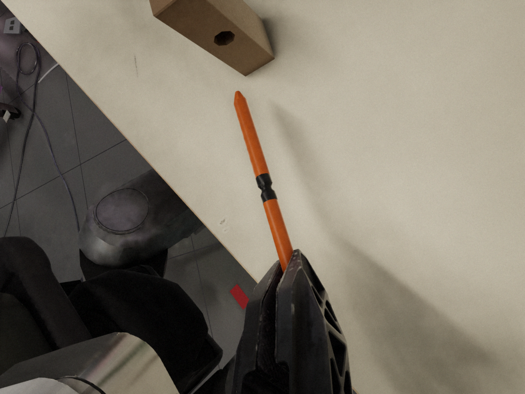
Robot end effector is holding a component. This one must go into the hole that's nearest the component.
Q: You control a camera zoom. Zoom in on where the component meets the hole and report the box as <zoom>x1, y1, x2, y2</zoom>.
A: <zoom>170, 0, 320, 150</zoom>
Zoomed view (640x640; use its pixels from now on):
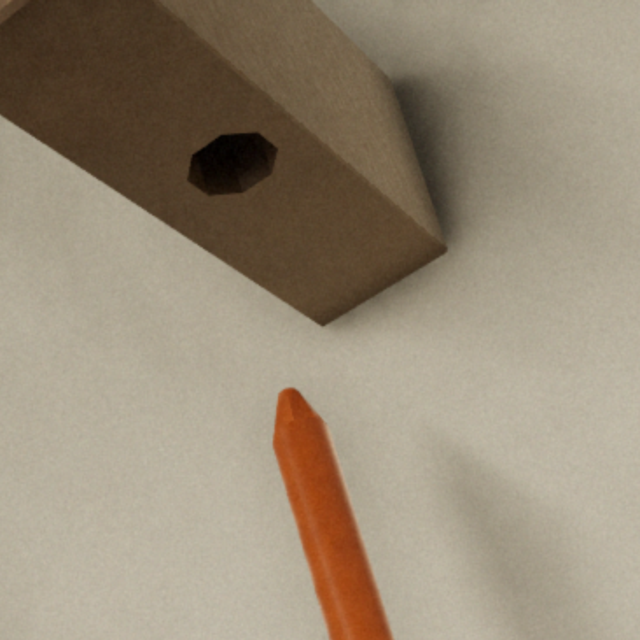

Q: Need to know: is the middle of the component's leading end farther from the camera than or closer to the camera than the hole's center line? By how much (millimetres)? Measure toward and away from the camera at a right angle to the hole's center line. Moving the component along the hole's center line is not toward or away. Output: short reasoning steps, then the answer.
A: Leading end at [288, 394], hole at [232, 164]
Gap along the axis ≈ 27.1 mm
Pushed straight in, it lands at [229, 201]
Its miss has a component of 33.7 px farther from the camera
Scale that way ≈ 5.21 px/mm
Offset = 33.7 / 5.21 = 6.5 mm
So: 6.5 mm farther

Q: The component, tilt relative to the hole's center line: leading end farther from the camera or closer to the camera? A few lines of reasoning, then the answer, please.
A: Leading end at [288, 394]
30 mm back along its center line: [352, 609]
If it were straight, that would be at [357, 623]
The difference has a component of 12.5 px closer to the camera
At about 3.07 px/mm, that's 12.5 / 3.07 = 4.1 mm
Its rear end leans asin(4.1 / 30) = 8° that way, so its leading end points farther from the camera
So: farther
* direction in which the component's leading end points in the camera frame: [-0.27, -0.90, 0.34]
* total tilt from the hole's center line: 8°
